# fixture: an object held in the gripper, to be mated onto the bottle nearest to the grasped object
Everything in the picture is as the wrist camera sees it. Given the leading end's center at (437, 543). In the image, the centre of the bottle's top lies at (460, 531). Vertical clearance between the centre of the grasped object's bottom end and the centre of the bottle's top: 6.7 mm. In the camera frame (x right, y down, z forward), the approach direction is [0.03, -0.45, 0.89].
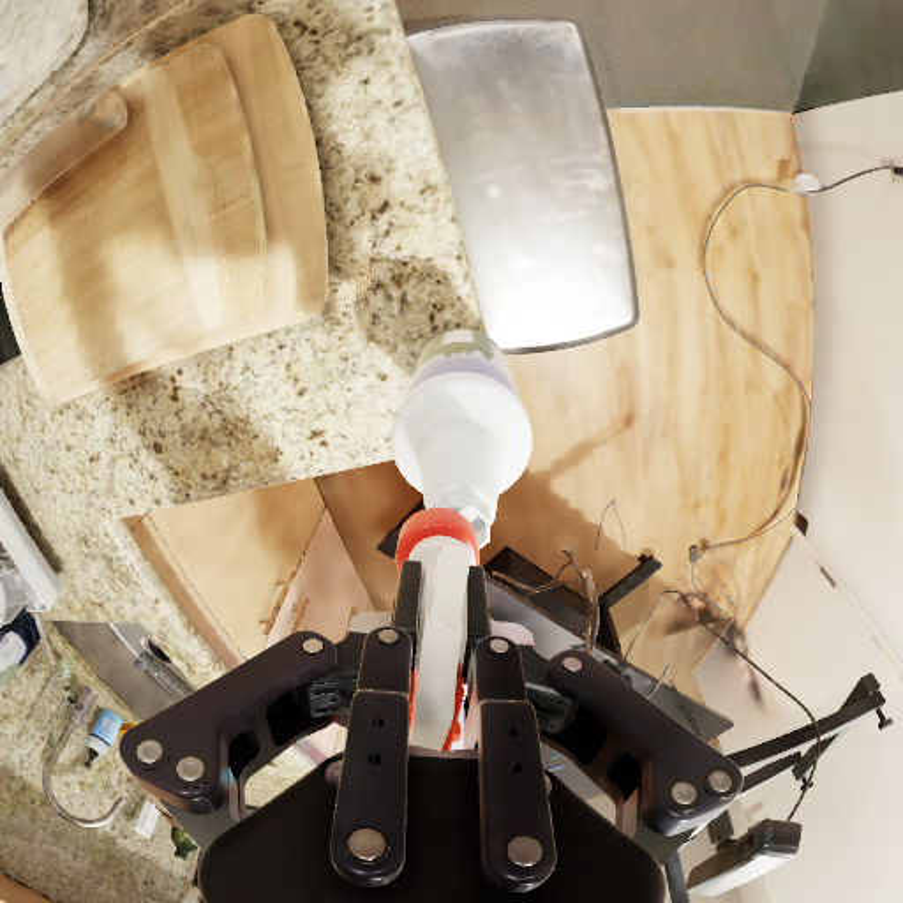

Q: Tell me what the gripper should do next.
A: Swing the object's rear end 3° left and 11° to the far side, pivoting on its leading end. Shift the object 9.2 mm right and 1.8 mm to the near side. Then push it straight on.
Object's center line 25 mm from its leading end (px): (437, 573)
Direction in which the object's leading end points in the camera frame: [-0.03, -0.26, 0.97]
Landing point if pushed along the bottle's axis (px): (438, 533)
